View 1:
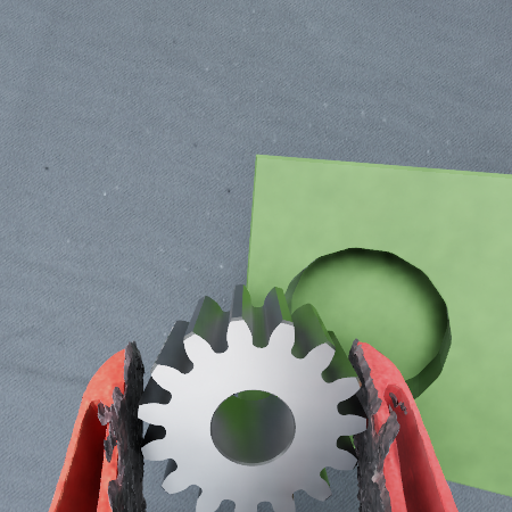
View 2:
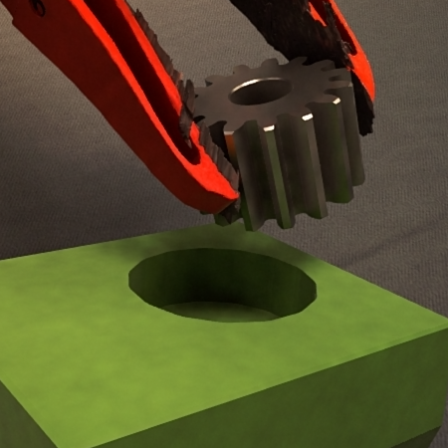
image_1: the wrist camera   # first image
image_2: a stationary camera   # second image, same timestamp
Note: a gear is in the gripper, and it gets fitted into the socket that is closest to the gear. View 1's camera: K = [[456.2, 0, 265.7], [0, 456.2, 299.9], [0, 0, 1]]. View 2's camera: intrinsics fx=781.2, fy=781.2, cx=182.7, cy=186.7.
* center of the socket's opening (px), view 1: [359, 333]
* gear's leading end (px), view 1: [251, 371]
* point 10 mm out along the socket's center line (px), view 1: [354, 346]
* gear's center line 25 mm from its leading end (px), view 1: [252, 427]
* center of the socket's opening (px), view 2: [222, 281]
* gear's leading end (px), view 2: [278, 185]
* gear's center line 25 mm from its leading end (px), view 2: [261, 93]
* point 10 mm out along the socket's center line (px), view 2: [224, 240]
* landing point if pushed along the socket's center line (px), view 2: [272, 255]
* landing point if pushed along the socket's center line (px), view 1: [274, 344]
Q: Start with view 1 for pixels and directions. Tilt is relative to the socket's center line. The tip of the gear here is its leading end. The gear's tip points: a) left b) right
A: a
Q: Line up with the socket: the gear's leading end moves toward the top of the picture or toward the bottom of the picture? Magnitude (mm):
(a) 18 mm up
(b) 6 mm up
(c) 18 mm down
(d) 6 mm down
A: b
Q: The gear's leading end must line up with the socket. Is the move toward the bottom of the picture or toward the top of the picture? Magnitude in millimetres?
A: up, 6 mm
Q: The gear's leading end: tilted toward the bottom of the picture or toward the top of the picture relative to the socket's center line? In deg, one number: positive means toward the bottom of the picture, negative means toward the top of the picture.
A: 0
